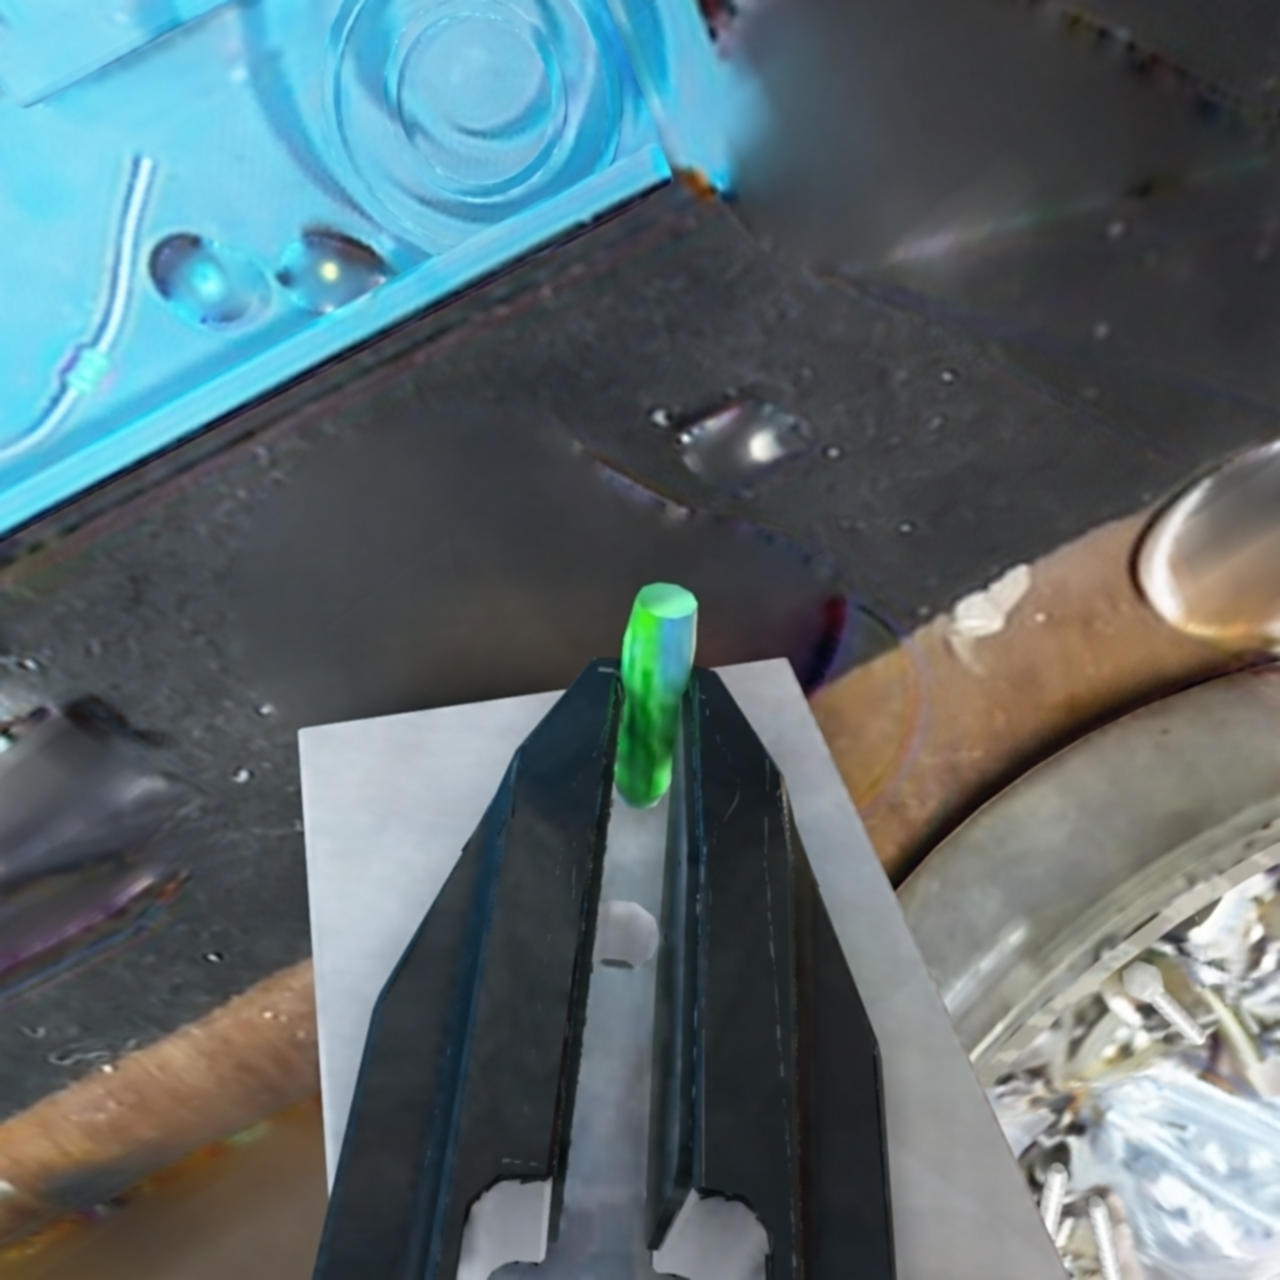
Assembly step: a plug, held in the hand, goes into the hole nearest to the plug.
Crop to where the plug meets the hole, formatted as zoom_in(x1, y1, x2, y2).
zoom_in(280, 550, 830, 1100)
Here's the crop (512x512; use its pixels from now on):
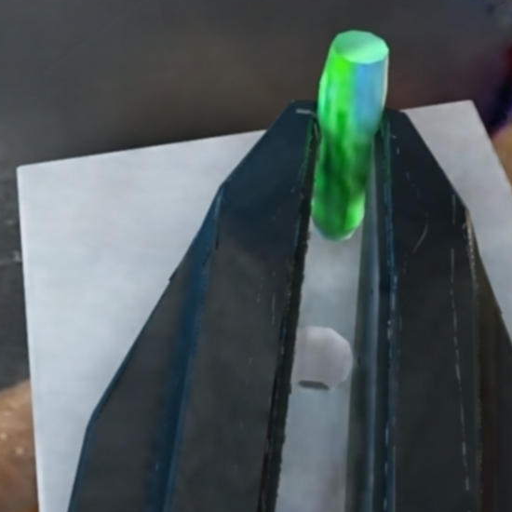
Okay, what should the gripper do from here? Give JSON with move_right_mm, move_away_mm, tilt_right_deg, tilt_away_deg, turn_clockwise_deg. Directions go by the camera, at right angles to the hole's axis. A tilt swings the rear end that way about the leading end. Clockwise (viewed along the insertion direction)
{"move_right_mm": 0.2, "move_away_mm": -4.9, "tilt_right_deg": -2, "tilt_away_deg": -10, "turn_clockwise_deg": 0}
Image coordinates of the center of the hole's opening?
(317, 357)
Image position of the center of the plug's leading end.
(333, 226)
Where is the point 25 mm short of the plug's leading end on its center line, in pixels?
(363, 57)
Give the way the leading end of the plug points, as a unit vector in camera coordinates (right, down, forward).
[-0.12, 0.79, 0.60]
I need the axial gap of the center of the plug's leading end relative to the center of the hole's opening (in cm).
2.30 cm
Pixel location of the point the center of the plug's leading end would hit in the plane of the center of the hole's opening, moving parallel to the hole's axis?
(320, 324)
